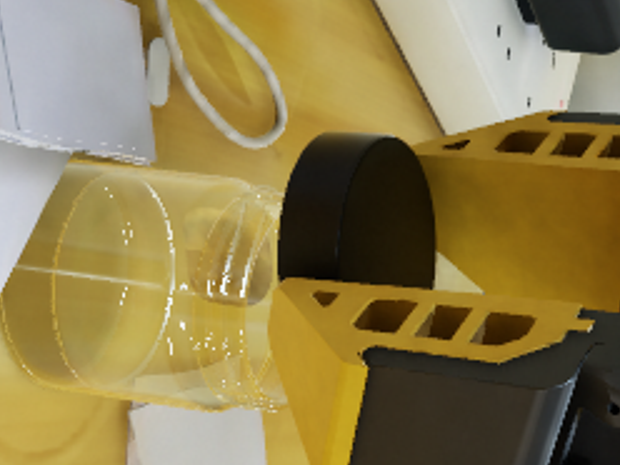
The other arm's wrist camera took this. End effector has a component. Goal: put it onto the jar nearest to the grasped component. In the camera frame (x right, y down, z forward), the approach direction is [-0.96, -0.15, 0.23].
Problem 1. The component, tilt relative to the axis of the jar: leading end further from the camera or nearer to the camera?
Further
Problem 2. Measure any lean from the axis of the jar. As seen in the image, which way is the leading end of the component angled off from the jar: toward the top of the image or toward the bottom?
bottom
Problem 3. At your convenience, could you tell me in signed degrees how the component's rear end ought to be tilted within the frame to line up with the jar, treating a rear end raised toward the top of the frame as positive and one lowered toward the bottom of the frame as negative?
-3°
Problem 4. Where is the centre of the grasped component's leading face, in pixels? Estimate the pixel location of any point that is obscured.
[329, 254]
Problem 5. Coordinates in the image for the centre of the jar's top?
[292, 305]
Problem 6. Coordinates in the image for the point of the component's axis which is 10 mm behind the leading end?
[374, 257]
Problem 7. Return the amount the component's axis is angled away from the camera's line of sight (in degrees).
63°
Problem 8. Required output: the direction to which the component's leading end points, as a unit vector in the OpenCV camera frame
[-0.96, -0.11, 0.27]
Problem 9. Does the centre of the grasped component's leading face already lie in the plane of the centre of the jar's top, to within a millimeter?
No
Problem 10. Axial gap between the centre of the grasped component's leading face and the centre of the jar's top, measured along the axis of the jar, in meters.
0.008 m
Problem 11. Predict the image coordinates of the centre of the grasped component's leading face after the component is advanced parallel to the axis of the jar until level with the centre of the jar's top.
[295, 249]
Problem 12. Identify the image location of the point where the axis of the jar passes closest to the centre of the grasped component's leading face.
[325, 309]
